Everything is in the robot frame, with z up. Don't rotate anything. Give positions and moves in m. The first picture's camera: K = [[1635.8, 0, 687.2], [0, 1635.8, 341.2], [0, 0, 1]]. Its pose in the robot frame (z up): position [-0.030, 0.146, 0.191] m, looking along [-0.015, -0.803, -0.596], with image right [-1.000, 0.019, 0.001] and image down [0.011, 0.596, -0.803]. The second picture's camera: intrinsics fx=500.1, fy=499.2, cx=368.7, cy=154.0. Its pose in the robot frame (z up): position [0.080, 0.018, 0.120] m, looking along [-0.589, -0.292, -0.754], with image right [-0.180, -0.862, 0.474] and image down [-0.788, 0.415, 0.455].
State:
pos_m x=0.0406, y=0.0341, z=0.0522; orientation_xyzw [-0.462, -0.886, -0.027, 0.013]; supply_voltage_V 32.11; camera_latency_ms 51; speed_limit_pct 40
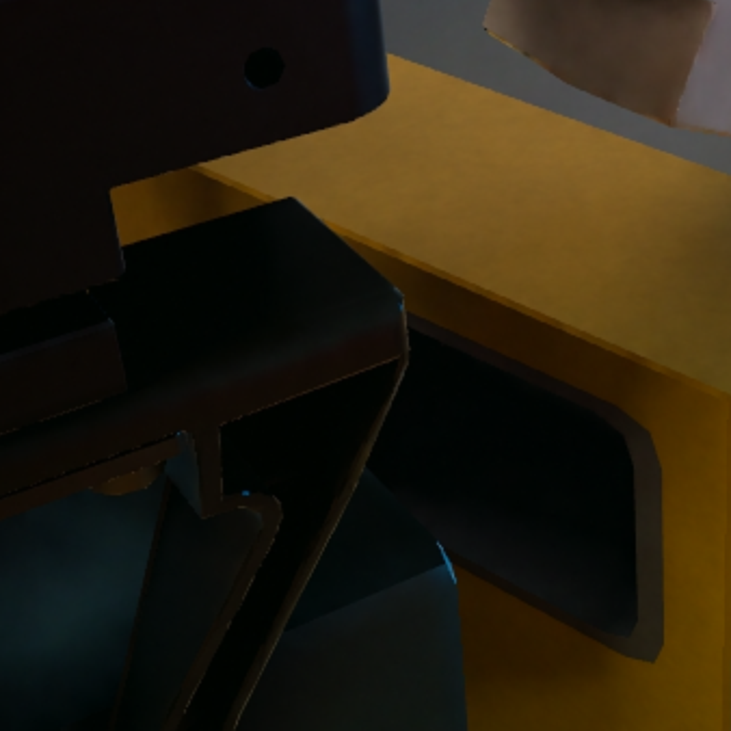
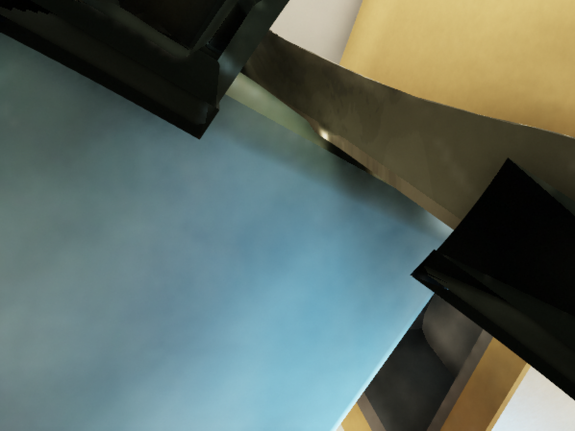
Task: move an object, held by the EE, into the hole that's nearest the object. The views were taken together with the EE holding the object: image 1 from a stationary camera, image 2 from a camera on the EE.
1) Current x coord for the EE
0.0406 m

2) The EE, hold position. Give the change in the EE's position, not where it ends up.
x=0.0000, y=0.0000, z=0.0000

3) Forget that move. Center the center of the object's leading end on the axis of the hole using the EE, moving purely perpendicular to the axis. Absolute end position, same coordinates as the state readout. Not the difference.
x=0.0421, y=0.0330, z=0.0516
